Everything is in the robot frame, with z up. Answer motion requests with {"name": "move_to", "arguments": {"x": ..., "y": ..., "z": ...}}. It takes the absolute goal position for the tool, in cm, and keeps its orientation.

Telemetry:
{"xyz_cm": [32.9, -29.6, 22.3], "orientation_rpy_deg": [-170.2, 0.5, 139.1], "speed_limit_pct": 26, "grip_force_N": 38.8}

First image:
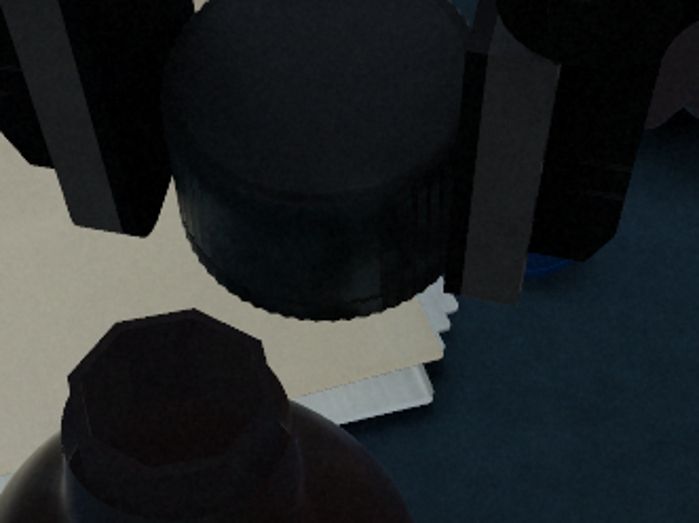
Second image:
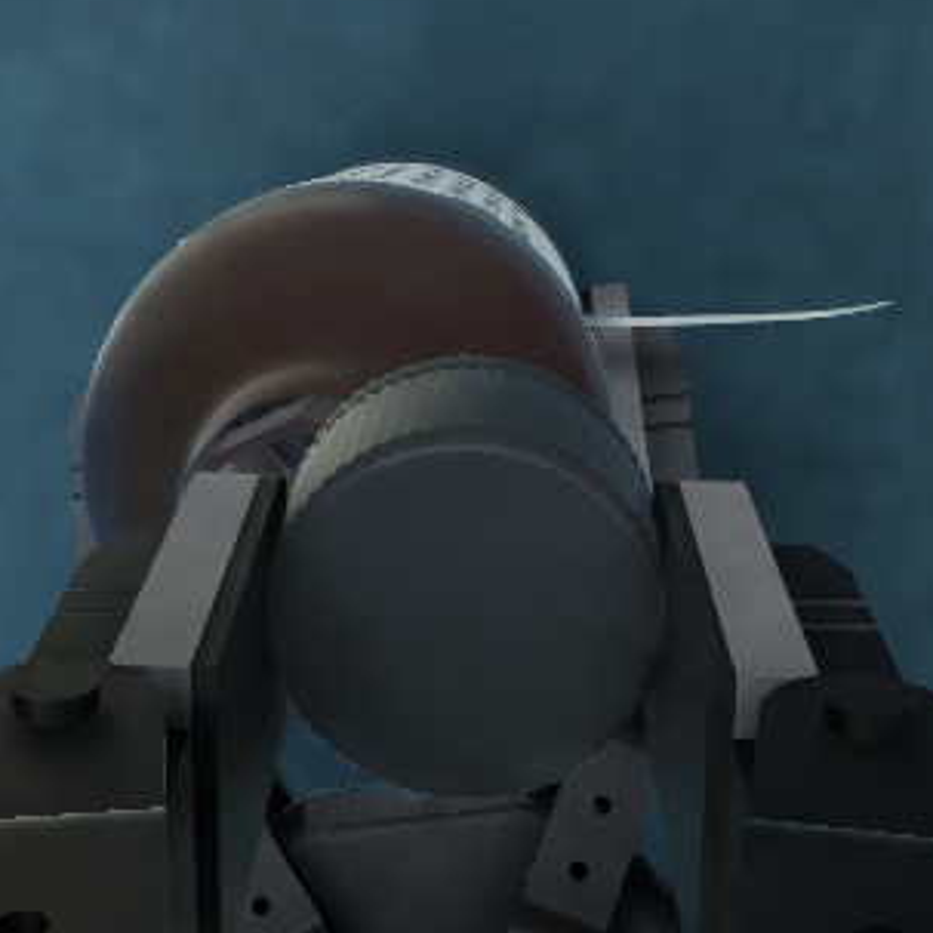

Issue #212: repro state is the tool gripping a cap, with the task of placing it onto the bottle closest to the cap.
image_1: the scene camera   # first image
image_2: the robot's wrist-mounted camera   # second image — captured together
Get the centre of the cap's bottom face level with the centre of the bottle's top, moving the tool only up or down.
{"name": "move_to", "arguments": {"x": 32.9, "y": -29.6, "z": 19.5}}
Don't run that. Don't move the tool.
{"name": "move_to", "arguments": {"x": 32.9, "y": -29.6, "z": 22.3}}
